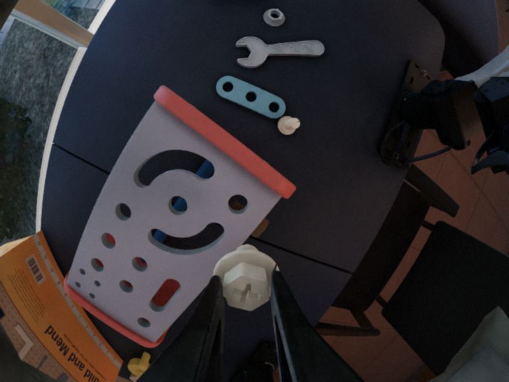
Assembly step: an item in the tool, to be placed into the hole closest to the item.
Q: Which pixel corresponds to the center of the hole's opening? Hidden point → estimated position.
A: [237, 204]
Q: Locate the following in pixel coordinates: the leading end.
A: [246, 252]
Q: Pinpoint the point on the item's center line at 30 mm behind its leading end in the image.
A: [245, 283]
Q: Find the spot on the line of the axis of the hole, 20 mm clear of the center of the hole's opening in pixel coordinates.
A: [238, 212]
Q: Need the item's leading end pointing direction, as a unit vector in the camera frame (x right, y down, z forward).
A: [-0.02, -0.25, 0.97]
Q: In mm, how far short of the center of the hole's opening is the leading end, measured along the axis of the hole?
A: Can't tell exactly from this far: about 40 to 58 mm. A closer look would settle it.
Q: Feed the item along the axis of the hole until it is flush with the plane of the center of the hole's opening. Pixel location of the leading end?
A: [243, 224]
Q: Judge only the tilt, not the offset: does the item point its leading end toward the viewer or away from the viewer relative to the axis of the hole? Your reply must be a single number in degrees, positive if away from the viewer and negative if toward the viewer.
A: -1
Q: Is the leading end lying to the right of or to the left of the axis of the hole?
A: right
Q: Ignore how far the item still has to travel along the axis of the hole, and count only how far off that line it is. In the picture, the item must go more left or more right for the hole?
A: More left
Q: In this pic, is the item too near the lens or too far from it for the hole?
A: Too far
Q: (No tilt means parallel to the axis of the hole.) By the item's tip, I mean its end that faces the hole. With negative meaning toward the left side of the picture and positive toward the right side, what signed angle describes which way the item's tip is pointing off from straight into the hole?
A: +3°
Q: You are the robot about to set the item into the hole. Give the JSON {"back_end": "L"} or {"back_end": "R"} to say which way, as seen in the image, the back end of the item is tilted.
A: {"back_end": "L"}
